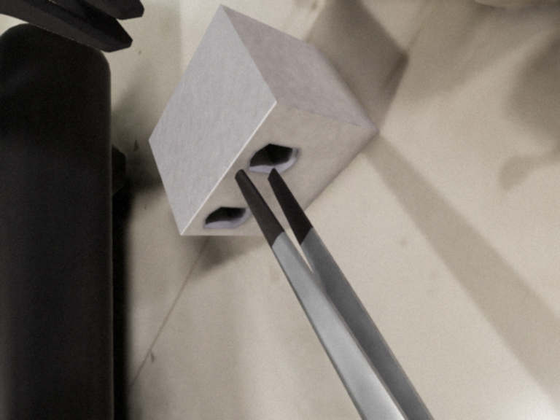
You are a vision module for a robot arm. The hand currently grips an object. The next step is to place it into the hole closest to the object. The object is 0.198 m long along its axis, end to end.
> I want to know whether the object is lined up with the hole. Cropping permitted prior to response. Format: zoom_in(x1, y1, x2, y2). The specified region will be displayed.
zoom_in(150, 90, 380, 320)
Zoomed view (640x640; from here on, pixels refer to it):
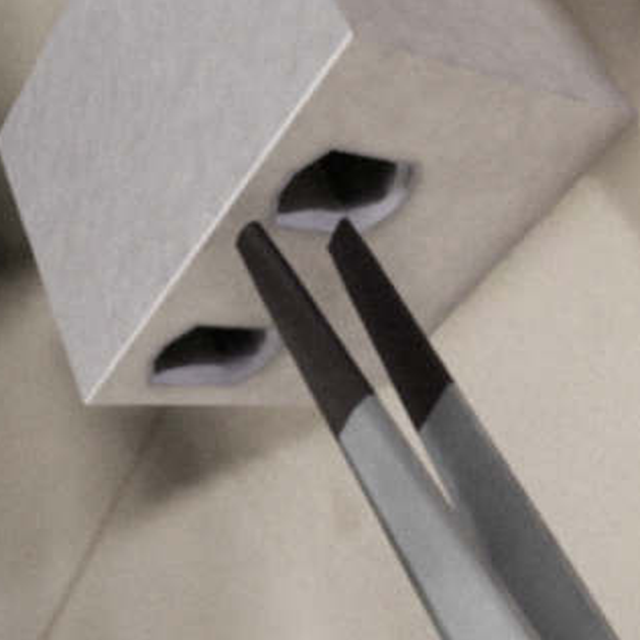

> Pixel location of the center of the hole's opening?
(345, 194)

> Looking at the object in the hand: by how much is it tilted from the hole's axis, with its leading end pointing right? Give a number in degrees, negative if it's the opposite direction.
-3.4

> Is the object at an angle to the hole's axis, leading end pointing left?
Yes

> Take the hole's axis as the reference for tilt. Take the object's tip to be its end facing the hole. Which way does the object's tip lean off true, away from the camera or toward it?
Away

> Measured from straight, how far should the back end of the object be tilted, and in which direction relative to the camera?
3.7°, away from the camera

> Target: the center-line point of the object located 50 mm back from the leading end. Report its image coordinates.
(482, 560)

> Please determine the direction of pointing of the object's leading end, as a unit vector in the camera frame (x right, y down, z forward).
[-0.43, -0.73, 0.53]

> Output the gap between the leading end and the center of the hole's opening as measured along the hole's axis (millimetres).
3.9 mm

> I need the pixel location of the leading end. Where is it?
(293, 234)

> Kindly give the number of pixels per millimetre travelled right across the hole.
7.6

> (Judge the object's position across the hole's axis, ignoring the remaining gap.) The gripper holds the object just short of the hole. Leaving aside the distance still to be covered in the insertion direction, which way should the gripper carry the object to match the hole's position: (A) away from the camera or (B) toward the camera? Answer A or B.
A

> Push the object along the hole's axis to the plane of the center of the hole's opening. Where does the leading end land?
(282, 212)
